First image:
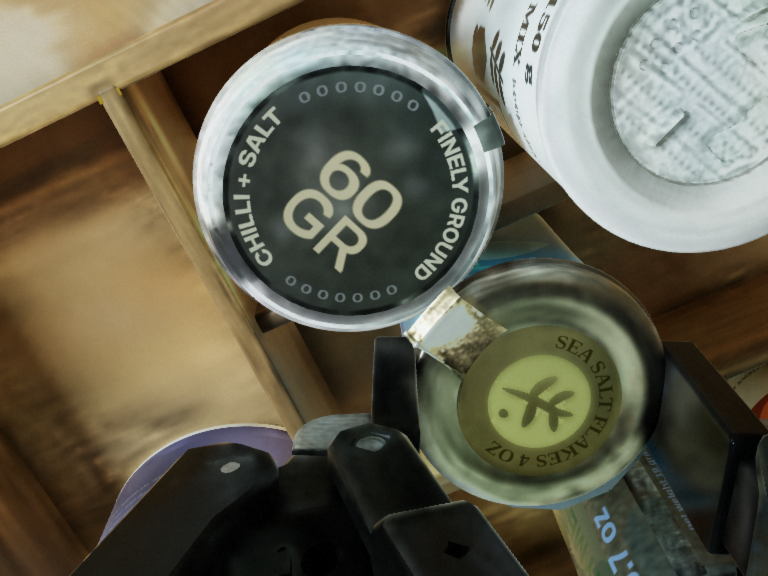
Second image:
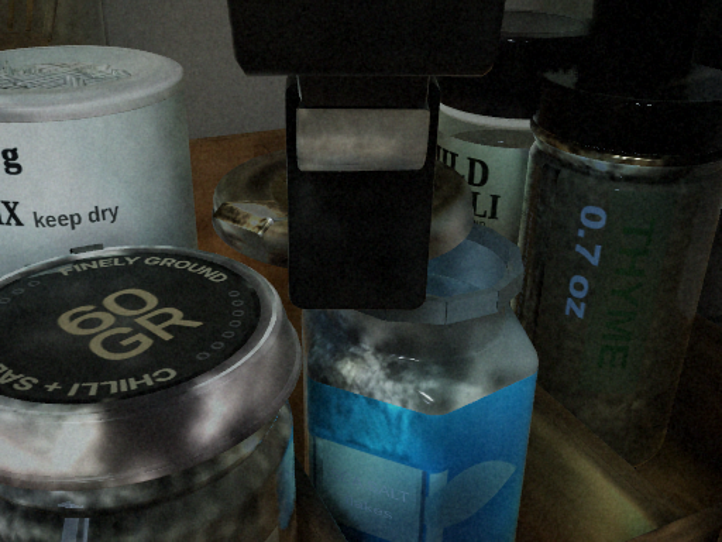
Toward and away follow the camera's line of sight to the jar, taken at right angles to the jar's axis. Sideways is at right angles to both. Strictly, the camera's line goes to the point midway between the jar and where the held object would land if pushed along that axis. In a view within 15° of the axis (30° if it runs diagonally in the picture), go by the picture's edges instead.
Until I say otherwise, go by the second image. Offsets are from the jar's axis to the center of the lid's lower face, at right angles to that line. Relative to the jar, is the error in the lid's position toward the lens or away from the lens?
Toward the lens
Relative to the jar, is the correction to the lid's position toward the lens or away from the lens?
Away from the lens
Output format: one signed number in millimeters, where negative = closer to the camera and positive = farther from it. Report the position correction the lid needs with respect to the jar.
9
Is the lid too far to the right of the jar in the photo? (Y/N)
N
